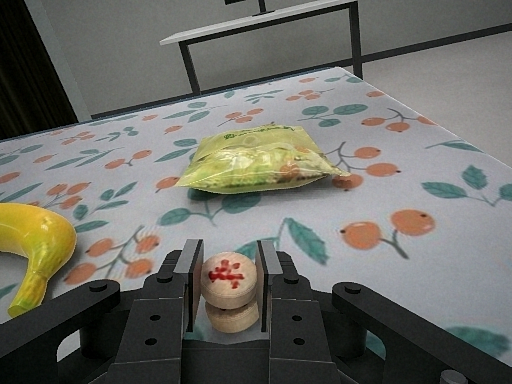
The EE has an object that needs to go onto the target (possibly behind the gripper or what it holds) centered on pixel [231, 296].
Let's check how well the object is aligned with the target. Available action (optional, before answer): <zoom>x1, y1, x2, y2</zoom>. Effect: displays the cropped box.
<zoom>170, 220, 290, 340</zoom>
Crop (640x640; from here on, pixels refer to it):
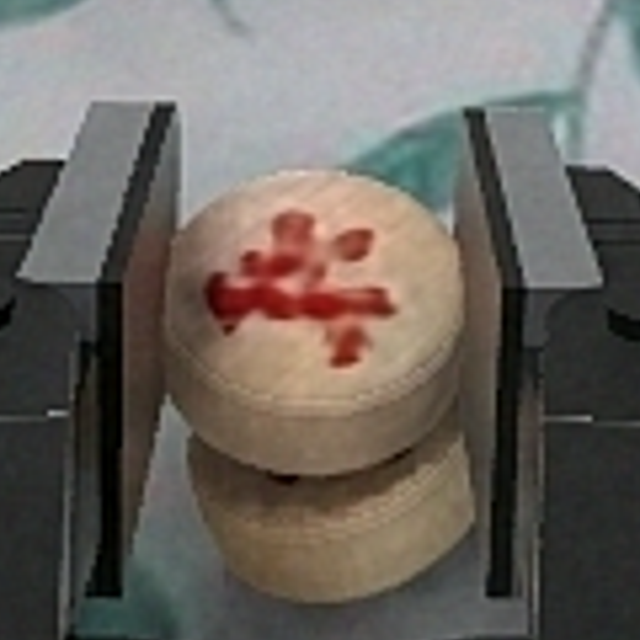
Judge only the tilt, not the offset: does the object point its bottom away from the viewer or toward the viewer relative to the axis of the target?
away
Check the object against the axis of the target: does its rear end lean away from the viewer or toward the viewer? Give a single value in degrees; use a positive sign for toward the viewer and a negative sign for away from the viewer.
11.3
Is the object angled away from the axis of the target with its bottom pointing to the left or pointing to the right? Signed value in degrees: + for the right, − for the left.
-12.2
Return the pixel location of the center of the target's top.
(328, 410)
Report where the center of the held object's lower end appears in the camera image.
(313, 355)
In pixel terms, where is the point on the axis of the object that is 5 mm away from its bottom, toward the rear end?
(314, 314)
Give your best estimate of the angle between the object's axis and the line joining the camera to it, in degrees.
39.9
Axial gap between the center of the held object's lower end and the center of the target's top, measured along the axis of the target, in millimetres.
6.2 mm
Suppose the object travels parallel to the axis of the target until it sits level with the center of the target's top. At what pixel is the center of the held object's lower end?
(331, 411)
